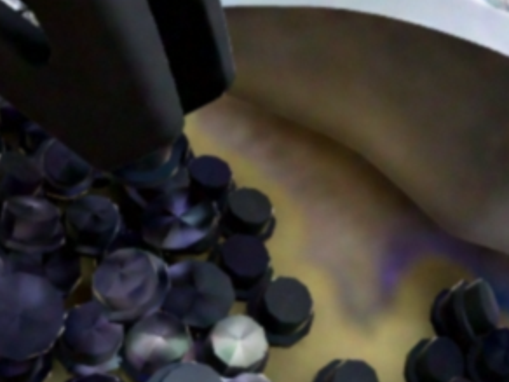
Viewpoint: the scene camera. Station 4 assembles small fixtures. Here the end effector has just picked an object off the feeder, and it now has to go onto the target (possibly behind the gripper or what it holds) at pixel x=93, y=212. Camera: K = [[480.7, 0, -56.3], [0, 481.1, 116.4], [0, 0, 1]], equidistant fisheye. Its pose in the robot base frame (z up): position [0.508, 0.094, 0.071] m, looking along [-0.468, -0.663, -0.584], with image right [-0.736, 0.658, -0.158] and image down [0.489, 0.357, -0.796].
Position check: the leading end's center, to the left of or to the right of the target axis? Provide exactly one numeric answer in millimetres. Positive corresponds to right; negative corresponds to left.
5
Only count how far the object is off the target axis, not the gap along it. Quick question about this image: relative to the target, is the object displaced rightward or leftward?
It's displaced rightward.
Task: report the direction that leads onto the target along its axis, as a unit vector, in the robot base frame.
[0.00, 0.00, -1.00]
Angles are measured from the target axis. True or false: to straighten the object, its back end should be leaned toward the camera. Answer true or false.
false
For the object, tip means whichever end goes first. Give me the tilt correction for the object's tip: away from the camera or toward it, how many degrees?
Toward the camera, 4.4°
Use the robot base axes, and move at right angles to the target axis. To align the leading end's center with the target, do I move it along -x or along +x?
-x
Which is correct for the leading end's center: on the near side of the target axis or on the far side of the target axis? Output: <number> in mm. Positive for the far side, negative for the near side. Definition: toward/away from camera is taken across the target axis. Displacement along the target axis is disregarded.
-8
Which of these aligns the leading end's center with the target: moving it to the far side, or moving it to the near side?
far side
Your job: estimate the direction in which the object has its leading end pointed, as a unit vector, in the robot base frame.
[-0.02, -0.13, -0.99]
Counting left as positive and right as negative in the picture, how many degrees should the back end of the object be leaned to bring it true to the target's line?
6.0°
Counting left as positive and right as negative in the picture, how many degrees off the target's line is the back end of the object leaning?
-6.0°
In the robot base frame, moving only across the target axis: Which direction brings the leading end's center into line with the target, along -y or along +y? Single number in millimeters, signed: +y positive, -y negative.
-8
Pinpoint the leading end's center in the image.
(133, 150)
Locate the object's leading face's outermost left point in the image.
(86, 143)
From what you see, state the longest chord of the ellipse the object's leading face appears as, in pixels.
94 px
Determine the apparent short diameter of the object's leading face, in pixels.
67 px
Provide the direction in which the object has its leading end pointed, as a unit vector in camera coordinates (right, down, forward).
[0.08, 0.74, 0.67]
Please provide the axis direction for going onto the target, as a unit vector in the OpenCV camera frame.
[0.16, 0.80, 0.58]
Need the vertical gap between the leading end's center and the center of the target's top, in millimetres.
22 mm
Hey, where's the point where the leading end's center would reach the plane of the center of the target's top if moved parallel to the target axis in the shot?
(119, 249)
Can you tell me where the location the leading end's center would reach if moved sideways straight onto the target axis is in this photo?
(99, 114)
